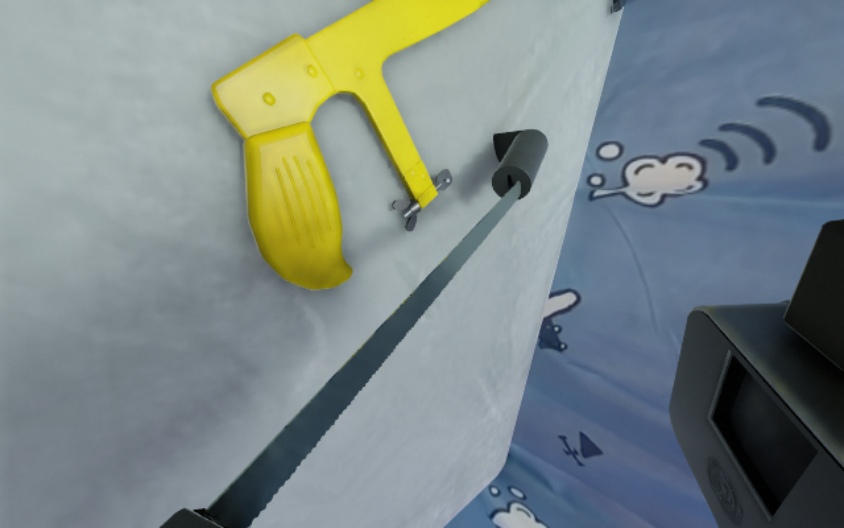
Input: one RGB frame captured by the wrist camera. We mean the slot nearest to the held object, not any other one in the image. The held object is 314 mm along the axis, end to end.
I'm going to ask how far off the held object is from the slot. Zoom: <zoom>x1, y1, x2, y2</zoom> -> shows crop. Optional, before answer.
<zoom>440, 130, 580, 270</zoom>
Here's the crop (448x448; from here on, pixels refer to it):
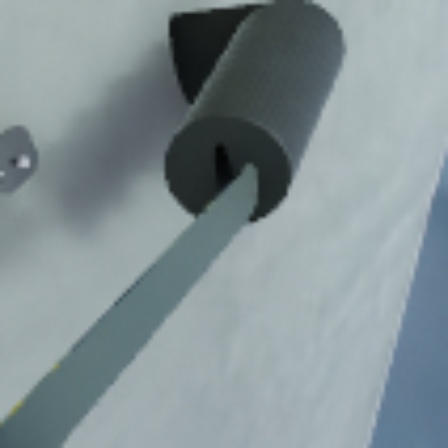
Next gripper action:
Tilt the held object's back end 7° to the right and 12° away from the viewer, pivoting on its leading end. Shift the held object 6.9 mm to the left and 4.2 mm away from the viewer. Then slide it straight in.
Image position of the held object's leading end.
x=256, y=184
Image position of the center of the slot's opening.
x=225, y=174
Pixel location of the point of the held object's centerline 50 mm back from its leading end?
x=172, y=278
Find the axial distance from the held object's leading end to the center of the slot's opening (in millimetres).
5.4 mm
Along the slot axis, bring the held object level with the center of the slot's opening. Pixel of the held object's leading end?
x=262, y=170
